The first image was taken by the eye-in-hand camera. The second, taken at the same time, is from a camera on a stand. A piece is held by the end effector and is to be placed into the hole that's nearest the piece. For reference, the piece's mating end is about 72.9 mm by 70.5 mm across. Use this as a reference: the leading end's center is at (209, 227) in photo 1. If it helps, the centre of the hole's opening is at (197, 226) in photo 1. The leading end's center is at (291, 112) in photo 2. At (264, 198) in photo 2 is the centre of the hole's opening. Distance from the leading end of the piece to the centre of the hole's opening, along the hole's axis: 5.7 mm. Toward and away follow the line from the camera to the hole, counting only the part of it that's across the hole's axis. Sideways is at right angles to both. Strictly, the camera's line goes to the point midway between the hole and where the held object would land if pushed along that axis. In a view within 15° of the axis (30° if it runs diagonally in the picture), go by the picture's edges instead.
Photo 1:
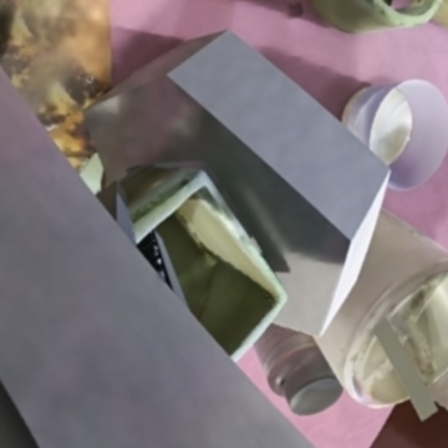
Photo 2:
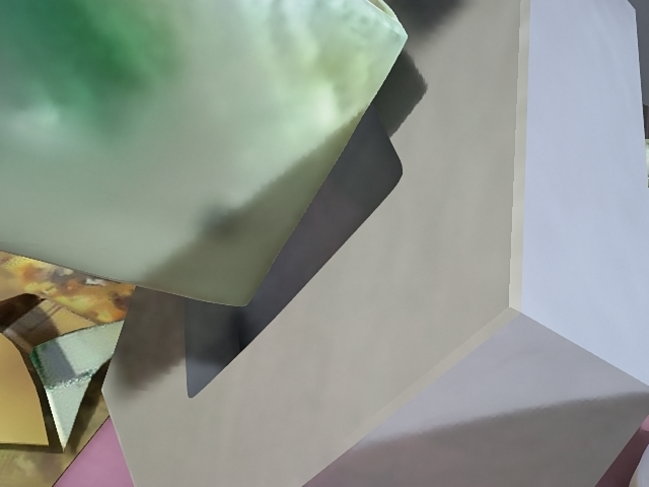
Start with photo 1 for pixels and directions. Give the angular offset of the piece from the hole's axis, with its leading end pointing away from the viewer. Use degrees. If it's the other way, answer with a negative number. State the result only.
-8

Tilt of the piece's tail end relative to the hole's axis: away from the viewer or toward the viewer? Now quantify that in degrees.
8° away

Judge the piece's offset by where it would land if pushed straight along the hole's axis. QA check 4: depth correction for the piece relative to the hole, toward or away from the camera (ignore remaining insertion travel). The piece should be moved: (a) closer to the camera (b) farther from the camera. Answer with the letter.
b

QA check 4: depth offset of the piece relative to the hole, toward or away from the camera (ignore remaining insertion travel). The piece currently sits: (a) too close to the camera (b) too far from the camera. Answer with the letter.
a

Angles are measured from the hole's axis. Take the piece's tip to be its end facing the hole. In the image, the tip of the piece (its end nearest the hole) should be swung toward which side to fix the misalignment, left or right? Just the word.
left

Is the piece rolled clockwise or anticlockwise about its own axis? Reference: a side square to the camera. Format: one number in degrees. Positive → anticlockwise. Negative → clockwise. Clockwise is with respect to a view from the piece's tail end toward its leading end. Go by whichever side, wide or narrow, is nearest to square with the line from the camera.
-27

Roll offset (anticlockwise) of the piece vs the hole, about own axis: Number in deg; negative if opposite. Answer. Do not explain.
3

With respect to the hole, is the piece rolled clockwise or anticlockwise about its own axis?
Anticlockwise
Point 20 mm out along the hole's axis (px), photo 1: (170, 254)
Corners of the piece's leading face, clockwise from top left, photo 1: (137, 163), (204, 166), (293, 300), (211, 264)
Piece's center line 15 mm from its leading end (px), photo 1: (184, 250)
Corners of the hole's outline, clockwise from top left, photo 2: (332, 19), (410, 181), (183, 410), (184, 206)
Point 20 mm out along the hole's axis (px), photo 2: (193, 160)
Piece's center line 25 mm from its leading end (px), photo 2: (192, 69)
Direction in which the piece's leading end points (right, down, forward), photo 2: [0.84, 0.28, 0.46]
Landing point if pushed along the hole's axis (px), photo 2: (310, 124)
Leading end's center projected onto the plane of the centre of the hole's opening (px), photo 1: (217, 218)

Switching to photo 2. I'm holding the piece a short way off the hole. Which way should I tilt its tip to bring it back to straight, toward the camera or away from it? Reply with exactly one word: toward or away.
away

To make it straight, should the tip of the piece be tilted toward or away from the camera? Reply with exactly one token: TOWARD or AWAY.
AWAY

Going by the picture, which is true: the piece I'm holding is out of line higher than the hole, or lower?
higher
